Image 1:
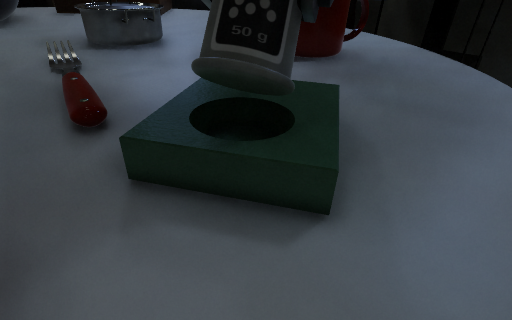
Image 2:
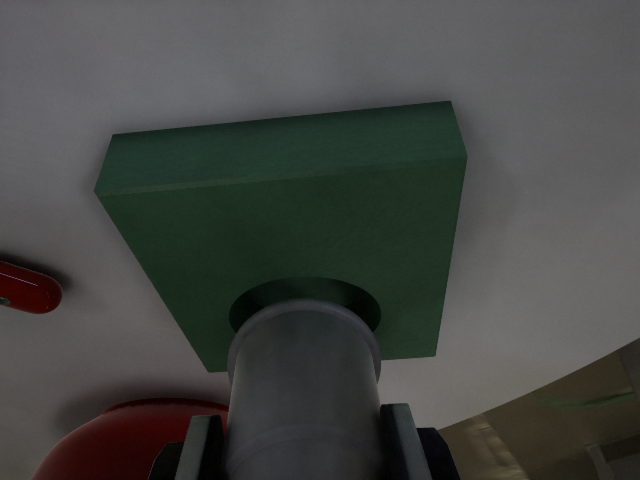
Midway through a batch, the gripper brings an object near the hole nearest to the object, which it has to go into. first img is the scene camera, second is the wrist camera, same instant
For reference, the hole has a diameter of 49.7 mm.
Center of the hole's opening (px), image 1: (242, 115)
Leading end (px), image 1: (242, 83)
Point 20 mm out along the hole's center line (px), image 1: (243, 73)
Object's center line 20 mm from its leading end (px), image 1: (251, 39)
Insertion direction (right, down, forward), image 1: [-0.03, 0.85, 0.53]
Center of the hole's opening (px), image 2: (305, 319)
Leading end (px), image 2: (304, 362)
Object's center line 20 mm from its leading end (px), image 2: (305, 404)
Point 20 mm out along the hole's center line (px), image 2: (306, 377)
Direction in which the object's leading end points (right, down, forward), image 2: [-0.03, -0.36, 0.93]
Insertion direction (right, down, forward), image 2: [-0.03, -0.78, 0.63]
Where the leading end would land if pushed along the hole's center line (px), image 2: (304, 319)
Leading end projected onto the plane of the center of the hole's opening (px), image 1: (242, 115)
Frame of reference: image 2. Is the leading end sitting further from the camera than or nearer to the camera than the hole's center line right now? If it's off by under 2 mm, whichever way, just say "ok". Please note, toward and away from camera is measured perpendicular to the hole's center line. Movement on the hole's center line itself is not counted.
ok
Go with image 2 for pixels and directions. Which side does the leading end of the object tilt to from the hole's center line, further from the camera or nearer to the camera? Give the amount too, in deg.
30 degrees further
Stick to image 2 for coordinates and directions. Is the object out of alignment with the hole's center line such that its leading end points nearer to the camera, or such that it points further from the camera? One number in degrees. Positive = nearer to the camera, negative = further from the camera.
-30
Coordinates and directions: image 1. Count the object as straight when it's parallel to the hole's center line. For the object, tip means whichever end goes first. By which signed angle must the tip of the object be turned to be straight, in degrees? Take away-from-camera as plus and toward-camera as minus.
+28°
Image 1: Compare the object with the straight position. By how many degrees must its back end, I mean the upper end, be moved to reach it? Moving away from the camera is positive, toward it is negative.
-28°
